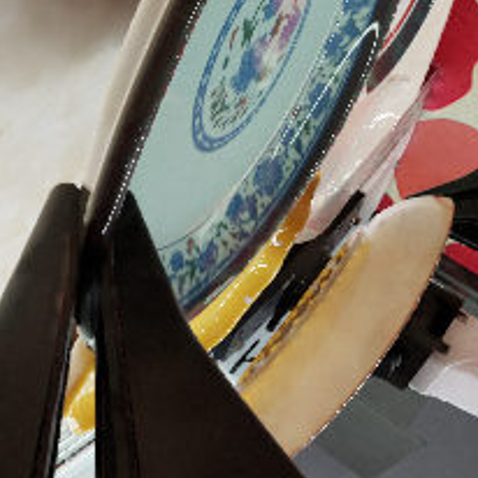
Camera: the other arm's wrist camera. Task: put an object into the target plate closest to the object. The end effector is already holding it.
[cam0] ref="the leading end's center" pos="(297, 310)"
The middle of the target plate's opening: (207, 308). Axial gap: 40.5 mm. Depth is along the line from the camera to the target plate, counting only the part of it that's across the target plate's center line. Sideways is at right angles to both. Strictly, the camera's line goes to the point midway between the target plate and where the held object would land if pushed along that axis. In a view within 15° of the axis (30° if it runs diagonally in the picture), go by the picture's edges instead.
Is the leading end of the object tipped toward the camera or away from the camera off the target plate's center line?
Toward

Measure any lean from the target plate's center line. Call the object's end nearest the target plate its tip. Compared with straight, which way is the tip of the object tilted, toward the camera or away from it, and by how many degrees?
Toward the camera, 9°

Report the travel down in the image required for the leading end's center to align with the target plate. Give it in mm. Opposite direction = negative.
28.1

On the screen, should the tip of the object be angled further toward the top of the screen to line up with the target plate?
Yes

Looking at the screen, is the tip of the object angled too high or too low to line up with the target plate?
Too low
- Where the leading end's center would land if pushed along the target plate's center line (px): (239, 266)
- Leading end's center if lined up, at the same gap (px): (263, 353)
